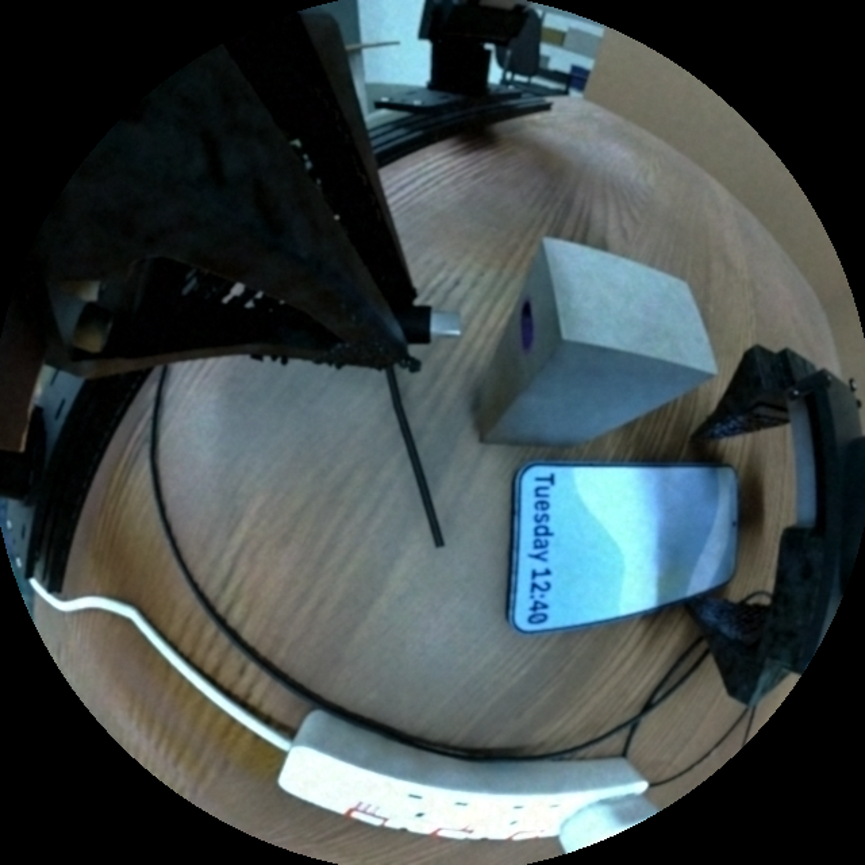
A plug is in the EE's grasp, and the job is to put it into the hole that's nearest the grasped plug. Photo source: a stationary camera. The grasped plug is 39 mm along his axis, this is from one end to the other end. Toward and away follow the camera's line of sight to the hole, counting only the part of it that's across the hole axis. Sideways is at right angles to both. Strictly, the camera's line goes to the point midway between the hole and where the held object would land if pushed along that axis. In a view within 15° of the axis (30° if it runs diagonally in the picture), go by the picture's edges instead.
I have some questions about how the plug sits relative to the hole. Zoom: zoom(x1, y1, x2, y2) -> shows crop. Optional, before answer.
zoom(340, 220, 560, 440)
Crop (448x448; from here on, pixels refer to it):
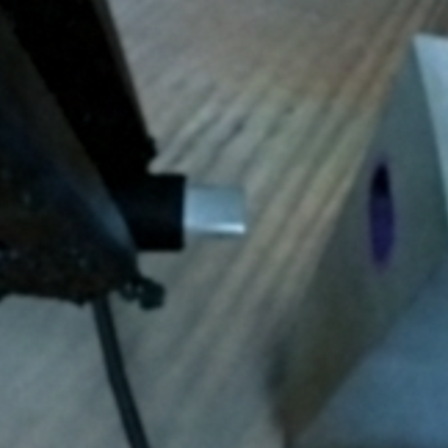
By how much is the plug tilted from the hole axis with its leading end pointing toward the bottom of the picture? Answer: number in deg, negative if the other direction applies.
-3
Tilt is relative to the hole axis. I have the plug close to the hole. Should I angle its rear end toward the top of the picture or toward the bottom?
Top
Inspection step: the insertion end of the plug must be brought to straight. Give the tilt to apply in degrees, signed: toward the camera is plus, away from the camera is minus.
-4°
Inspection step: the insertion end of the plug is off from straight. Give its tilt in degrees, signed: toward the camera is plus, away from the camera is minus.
4°
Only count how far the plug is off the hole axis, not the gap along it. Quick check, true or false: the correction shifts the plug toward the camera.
True
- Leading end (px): (245, 212)
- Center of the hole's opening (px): (380, 212)
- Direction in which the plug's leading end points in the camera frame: [1.00, 0.03, -0.08]
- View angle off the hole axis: 73°
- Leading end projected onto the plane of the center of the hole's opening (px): (359, 224)
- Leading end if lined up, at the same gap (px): (252, 197)
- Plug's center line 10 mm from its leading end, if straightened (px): (168, 207)
